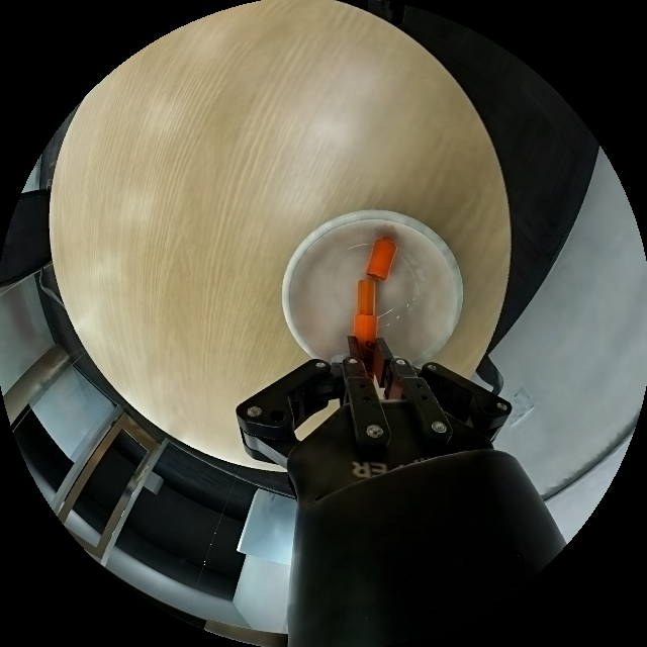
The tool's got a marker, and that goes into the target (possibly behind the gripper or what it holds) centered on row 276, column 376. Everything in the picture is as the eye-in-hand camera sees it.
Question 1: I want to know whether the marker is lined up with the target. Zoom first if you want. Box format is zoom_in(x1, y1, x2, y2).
zoom_in(310, 240, 420, 350)
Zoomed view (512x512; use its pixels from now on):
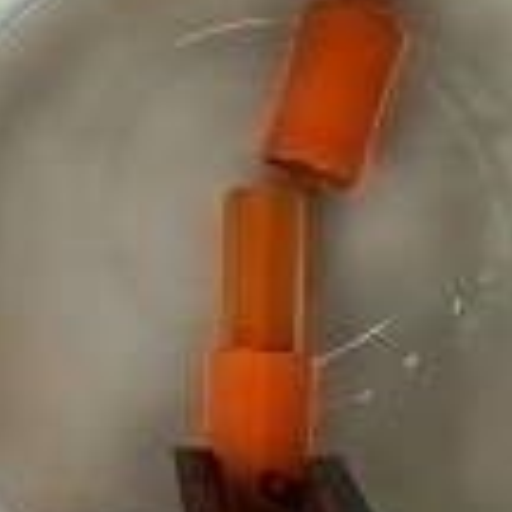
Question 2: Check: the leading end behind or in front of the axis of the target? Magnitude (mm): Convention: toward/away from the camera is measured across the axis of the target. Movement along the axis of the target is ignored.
Unclear from this view: somewhere between 10.0 mm in front and 8.0 mm behind. A closer look or another angle would help.
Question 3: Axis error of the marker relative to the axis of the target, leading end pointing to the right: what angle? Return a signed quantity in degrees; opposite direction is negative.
-16
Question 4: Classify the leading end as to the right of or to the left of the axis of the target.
left
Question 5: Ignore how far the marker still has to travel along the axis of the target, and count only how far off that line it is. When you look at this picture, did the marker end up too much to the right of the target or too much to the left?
left
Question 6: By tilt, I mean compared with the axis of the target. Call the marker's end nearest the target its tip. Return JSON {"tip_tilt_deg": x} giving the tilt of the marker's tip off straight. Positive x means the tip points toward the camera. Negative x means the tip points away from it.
{"tip_tilt_deg": -6}
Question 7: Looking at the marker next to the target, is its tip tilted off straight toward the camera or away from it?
Its tip is tilted off away from the camera.
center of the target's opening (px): (308, 172)
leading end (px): (265, 195)
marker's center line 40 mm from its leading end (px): (257, 435)
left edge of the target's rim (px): (265, 158)
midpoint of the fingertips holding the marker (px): (250, 506)
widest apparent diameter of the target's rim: 90 px
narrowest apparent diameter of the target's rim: 16 px
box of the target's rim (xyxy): [265, 156, 352, 188]
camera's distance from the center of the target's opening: 17.7 cm
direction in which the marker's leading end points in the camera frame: [0.06, -1.00, 0.06]
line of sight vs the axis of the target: 79°
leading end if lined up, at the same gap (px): (299, 204)
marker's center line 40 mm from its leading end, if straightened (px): (191, 422)
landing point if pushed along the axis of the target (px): (275, 164)
